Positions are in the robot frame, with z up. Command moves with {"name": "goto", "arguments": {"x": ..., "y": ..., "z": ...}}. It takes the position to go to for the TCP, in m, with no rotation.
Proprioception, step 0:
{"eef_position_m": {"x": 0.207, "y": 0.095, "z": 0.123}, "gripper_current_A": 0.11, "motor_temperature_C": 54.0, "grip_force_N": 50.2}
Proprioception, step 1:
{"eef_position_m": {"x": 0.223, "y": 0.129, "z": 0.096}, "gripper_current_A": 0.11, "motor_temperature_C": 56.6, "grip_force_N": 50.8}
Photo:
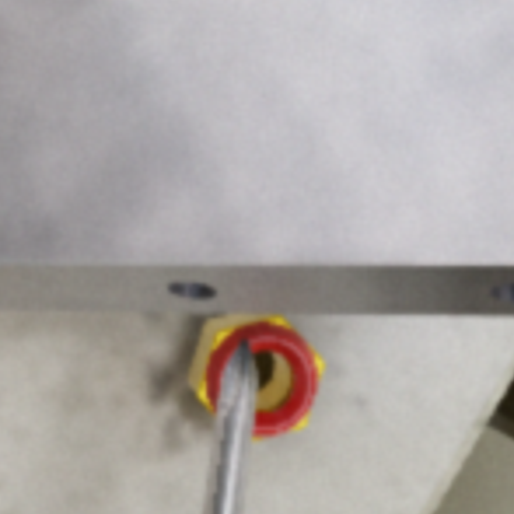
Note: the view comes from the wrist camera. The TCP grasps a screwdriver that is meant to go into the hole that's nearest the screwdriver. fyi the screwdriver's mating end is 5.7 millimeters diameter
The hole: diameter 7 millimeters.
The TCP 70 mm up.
{"name": "goto", "arguments": {"x": 0.223, "y": 0.129, "z": 0.166}}

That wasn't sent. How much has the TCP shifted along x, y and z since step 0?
{"x": 0.016, "y": 0.034, "z": -0.027}
